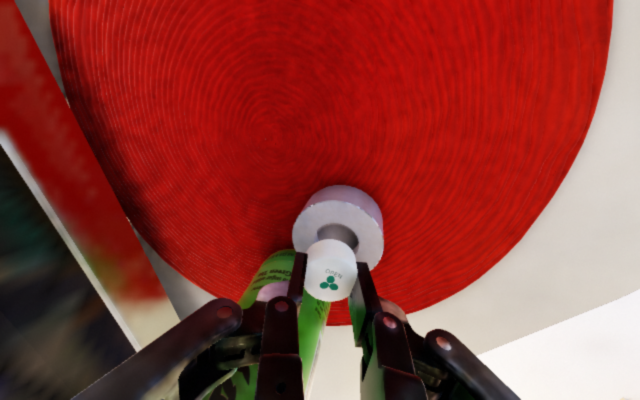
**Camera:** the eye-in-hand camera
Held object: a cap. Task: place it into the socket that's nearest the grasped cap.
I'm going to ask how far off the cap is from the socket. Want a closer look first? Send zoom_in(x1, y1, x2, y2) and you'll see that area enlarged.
zoom_in(280, 190, 380, 290)
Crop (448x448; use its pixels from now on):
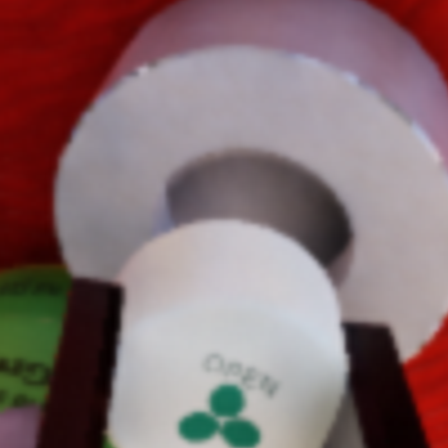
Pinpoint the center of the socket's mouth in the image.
(250, 238)
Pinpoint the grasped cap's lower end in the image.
(221, 315)
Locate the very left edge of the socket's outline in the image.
(152, 208)
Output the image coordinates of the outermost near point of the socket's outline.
(274, 152)
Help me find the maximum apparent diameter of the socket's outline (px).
207 px
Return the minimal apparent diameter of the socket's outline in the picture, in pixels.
170 px
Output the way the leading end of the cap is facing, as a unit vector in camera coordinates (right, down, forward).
[0.02, -0.36, 0.93]
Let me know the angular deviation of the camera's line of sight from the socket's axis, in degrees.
34.9°
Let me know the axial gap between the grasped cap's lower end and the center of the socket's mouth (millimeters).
22.7 mm
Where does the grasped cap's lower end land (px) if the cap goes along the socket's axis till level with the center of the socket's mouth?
(249, 221)
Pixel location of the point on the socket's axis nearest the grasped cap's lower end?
(223, 334)
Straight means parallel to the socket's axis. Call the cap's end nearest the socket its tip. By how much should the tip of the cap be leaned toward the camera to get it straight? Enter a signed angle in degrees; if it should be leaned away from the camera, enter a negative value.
4.6°
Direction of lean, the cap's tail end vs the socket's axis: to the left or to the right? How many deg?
right, 10.6°
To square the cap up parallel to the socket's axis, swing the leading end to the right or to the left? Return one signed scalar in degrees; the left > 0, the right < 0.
-10.6
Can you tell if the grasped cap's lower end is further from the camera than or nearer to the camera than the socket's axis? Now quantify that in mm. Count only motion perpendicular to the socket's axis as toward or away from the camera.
nearer, 2.9 mm
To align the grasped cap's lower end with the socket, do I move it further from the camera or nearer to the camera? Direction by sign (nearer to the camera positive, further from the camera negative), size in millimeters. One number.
-2.9
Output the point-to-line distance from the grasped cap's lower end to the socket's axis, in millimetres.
3.0 mm
